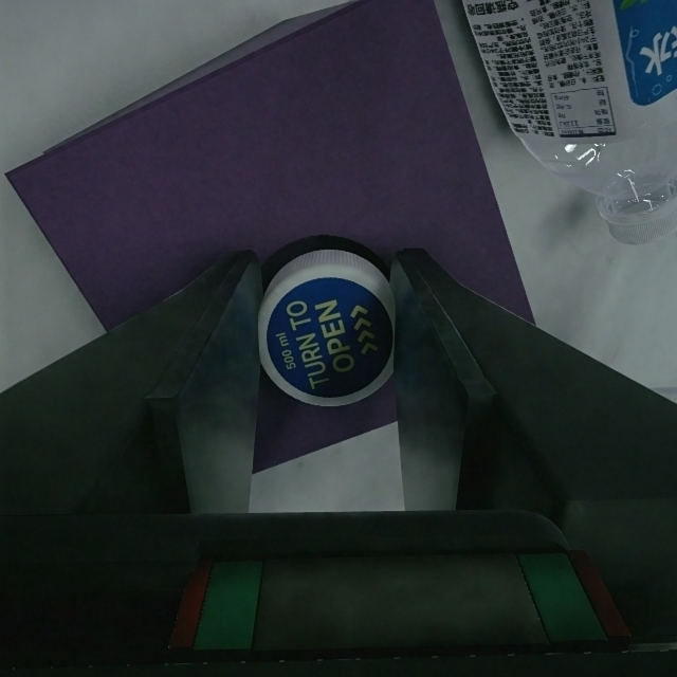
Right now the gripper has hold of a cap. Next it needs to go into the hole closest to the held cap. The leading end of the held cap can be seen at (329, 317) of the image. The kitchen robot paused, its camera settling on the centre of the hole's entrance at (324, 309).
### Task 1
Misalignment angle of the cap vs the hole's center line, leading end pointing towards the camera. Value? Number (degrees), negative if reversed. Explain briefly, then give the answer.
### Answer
If it were straight, the cap would be seen about 22° from end-on
It's seen about 16° from end-on
Its back end leans 22 - 16 = 6° towards the camera, so its leading end points away from the camera
So: -6
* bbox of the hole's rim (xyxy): [249, 235, 399, 376]
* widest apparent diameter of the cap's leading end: 136 px
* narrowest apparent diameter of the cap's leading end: 130 px
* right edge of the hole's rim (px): (400, 310)
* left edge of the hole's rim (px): (248, 308)
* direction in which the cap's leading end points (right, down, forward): [-0.02, -0.31, 0.95]
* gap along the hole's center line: 4.1 mm
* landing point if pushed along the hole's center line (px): (329, 310)
